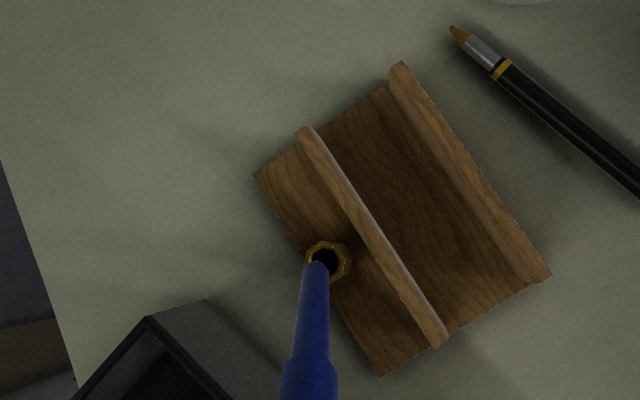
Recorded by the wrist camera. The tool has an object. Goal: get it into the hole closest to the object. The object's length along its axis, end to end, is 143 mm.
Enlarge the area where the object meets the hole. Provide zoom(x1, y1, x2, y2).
zoom(270, 200, 370, 300)
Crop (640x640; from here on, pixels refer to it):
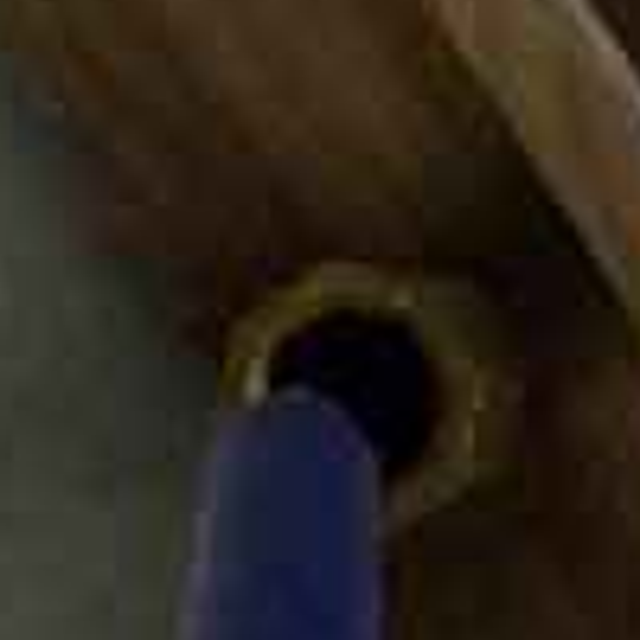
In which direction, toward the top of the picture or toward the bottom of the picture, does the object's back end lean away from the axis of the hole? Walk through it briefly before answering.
Leading end at (295, 402)
30 mm back along its center line: (285, 554)
If it were straight, that would be at (210, 423)
The difference has a component of 132.1 px toward the bottom of the picture
At about 17.65 px/mm, that's 132.1 / 17.65 = 7.5 mm
Its back end leans asin(7.5 / 30) = 14° that way, so its leading end points toward the top of the picture
So: Down
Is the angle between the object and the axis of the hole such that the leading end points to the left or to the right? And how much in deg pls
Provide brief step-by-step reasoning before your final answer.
Leading end at (295, 402)
30 mm back along its center line: (285, 554)
If it were straight, that would be at (210, 423)
The difference has a component of 71.6 px to the right
At about 17.26 px/mm, that's 71.6 / 17.26 = 4.1 mm
Its back end leans asin(4.1 / 30) = 8° that way, so its leading end points to the left
So: Left, 8°
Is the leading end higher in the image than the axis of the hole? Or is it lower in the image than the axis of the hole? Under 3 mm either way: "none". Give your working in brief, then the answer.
Leading end at (295, 402), hole at (348, 400)
Gap along the axis ≈ 0.7 mm
Pushed straight in, it lands at (297, 402)
Its miss has a component of 1.5 px toward the bottom of the picture
Scale that way ≈ 15.4 px/mm
Offset = 1.5 / 15.4 = 0.1 mm
So: none
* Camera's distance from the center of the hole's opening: 24.0 cm
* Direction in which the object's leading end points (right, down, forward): [0.01, -0.18, 0.98]
